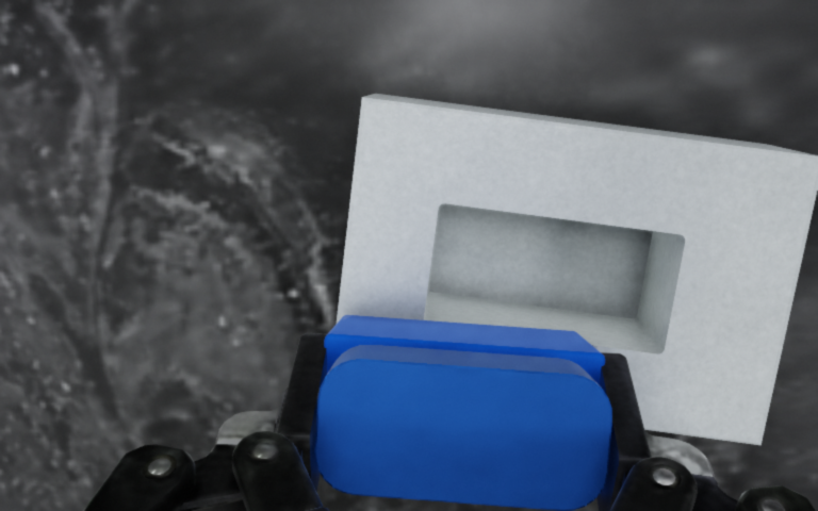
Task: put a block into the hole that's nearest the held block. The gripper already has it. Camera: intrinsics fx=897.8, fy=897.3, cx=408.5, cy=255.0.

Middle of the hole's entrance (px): (552, 279)
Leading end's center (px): (455, 381)
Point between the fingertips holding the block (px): (460, 361)
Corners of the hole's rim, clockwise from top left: (439, 202), (686, 235), (663, 354), (423, 322)
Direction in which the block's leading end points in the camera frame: [0.03, -0.05, 1.00]
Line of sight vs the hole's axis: 15°
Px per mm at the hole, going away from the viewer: 3.7
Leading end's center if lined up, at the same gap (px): (553, 282)
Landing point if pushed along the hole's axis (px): (455, 377)
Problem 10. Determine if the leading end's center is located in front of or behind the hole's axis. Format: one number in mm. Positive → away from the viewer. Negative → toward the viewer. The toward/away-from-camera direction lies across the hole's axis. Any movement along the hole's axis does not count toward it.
21
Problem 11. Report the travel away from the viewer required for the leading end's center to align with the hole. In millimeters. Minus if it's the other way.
-21
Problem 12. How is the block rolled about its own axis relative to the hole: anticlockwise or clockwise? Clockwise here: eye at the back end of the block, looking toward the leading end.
Anticlockwise
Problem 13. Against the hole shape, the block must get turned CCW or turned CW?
CW
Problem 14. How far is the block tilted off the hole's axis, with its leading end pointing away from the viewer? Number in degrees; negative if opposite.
8
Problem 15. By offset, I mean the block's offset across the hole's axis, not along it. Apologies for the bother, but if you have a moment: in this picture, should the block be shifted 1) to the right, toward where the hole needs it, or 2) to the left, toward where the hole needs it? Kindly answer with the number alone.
1
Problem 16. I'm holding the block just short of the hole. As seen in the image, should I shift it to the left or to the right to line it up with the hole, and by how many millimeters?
To the right, 30 mm
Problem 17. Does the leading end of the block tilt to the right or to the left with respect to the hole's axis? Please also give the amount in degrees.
3° left
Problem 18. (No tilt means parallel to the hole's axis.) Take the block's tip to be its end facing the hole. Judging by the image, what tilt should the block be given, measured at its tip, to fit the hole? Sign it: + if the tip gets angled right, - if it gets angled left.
3°
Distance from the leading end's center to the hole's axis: 37 mm
